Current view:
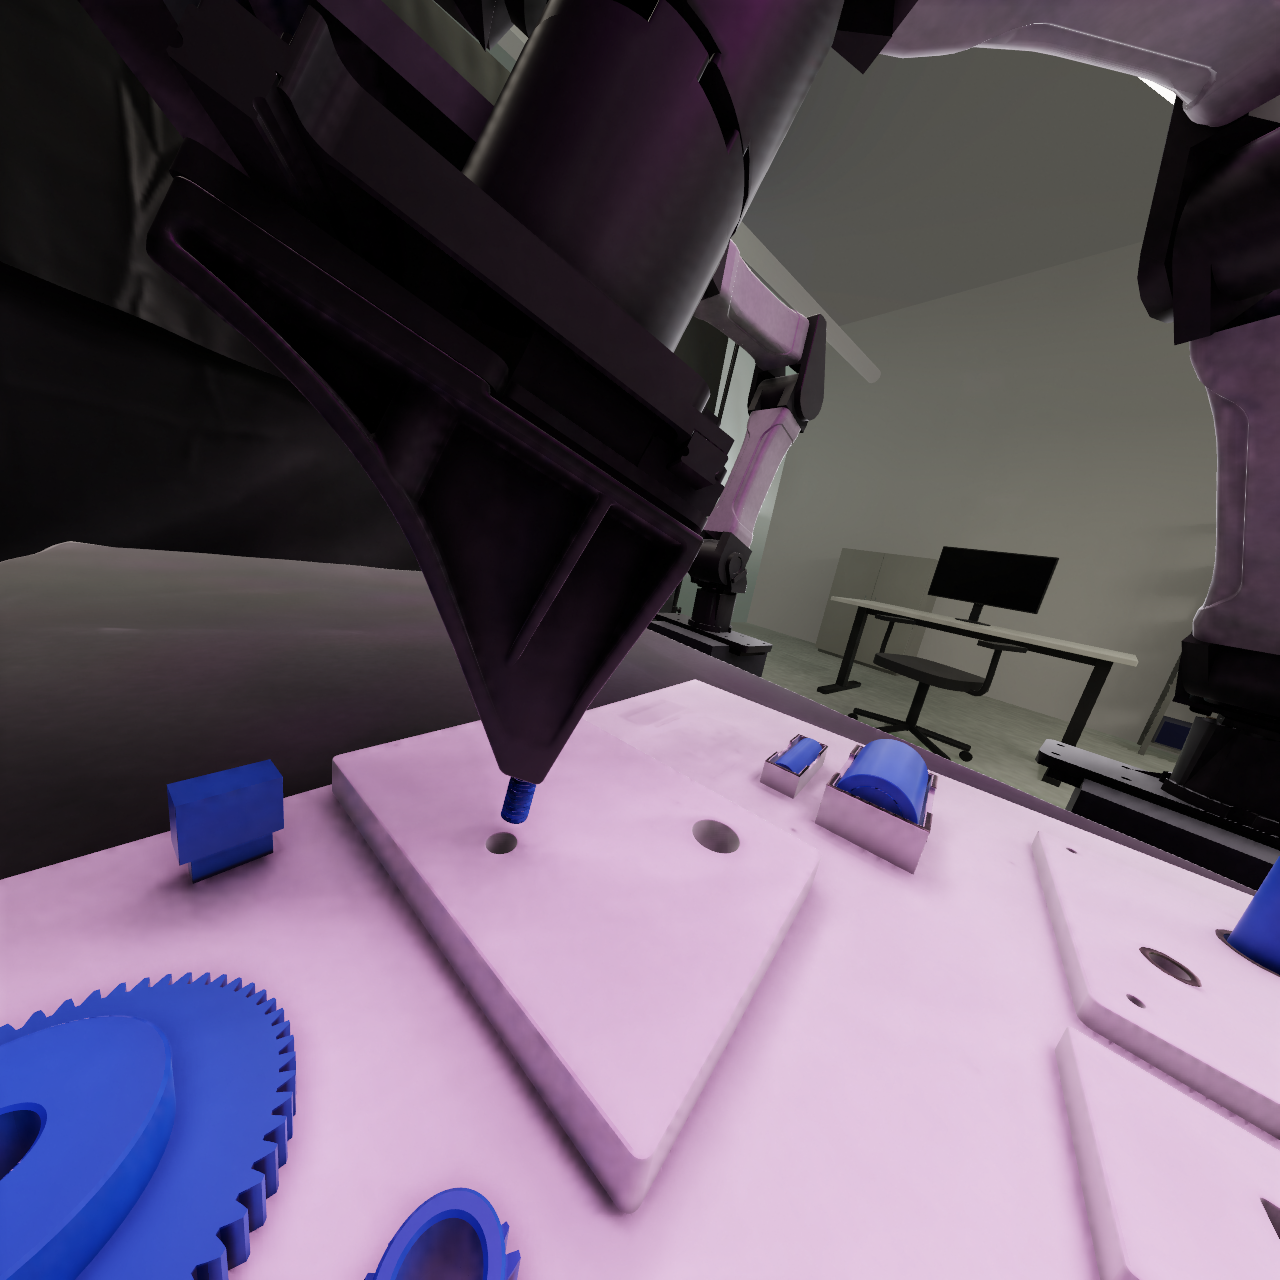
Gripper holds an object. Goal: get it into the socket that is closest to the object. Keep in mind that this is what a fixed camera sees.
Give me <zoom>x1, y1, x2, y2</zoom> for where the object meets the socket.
<zoom>450, 730, 580, 860</zoom>
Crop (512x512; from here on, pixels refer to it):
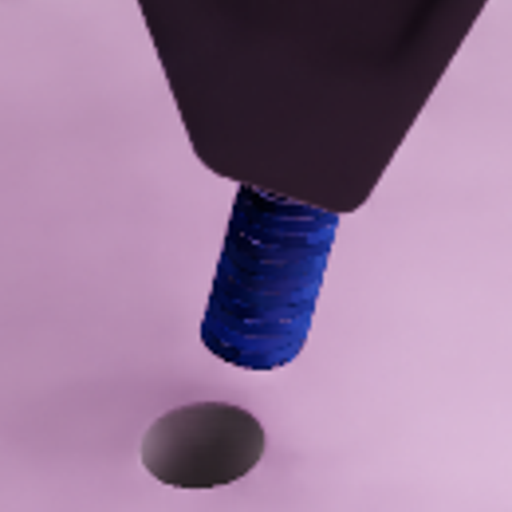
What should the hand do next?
Tilt the object's top 8° left, pivoting on its bottom. Move the object 0.003 m left and 0.002 m towards the camera. Then slide it straight in.
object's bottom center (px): (252,339)
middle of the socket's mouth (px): (203,442)
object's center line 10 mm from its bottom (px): (283,227)
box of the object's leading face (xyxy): [198, 305, 304, 375]
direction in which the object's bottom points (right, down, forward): [-0.30, 0.94, 0.18]
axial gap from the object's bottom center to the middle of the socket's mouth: 0.008 m
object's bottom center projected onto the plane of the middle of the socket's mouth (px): (241,427)
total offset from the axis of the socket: 0.003 m
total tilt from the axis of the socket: 8°
